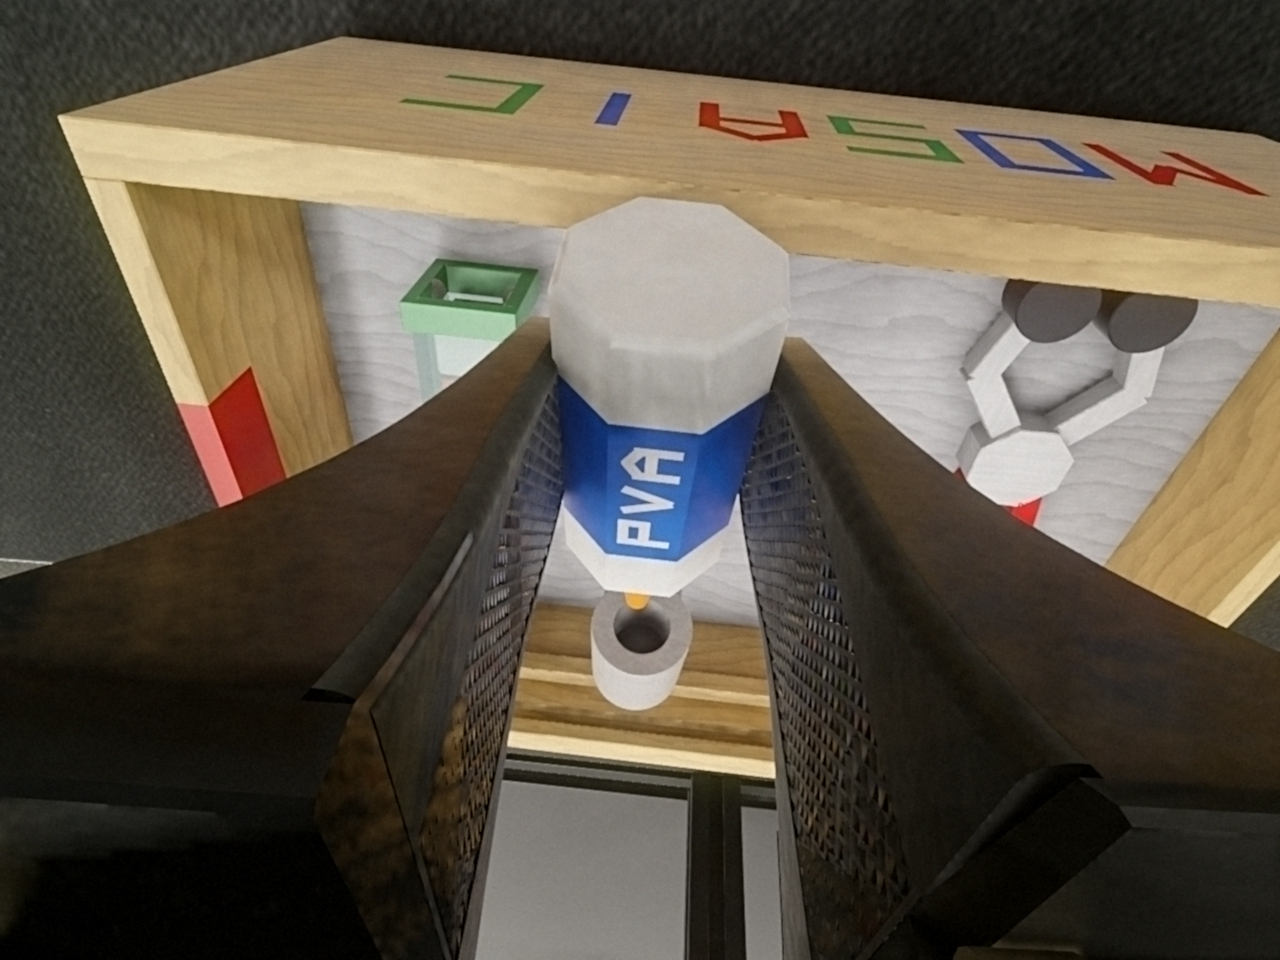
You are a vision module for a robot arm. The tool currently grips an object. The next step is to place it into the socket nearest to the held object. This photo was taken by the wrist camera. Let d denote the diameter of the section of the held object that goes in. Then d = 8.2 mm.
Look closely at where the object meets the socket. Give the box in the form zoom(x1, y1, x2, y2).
zoom(550, 550, 750, 750)
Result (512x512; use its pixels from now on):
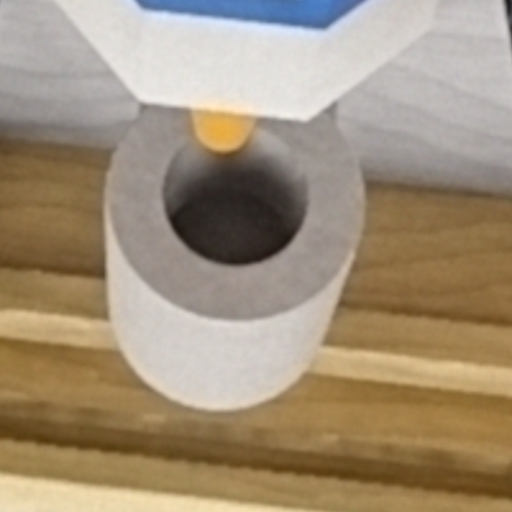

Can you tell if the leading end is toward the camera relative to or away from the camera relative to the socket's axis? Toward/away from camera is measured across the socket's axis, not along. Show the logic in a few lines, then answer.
Leading end at (222, 126), socket at (235, 194)
Gap along the axis ≈ 11.7 mm
Pushed straight in, it lands at (216, 178)
Its miss has a component of 12.1 px away from the camera
Scale that way ≈ 11.82 px/mm
Offset = 12.1 / 11.82 = 1.0 mm
Answer: away

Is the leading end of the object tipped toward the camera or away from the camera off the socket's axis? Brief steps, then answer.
Leading end at (222, 126)
10 mm back along its center line: (229, 65)
If it were straight, that would be at (229, 75)
The difference has a component of 10.0 px away from the camera
At about 13.06 px/mm, that's 10.0 / 13.06 = 0.8 mm
Its tail end leans asin(0.8 / 10) = 5° that way, so its leading end points toward the camera
Answer: toward

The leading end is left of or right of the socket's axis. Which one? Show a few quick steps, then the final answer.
Leading end at (222, 126), socket at (235, 194)
Gap along the axis ≈ 11.7 mm
Pushed straight in, it lands at (216, 178)
Its miss has a component of 21.4 px left
Scale that way ≈ 12.26 px/mm
Offset = 21.4 / 12.26 = 1.7 mm
Answer: left
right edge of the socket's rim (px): (308, 204)
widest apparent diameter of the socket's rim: 148 px
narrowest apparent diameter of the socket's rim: 141 px
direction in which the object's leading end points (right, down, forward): [-0.05, 0.58, 0.81]
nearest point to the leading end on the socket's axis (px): (243, 142)
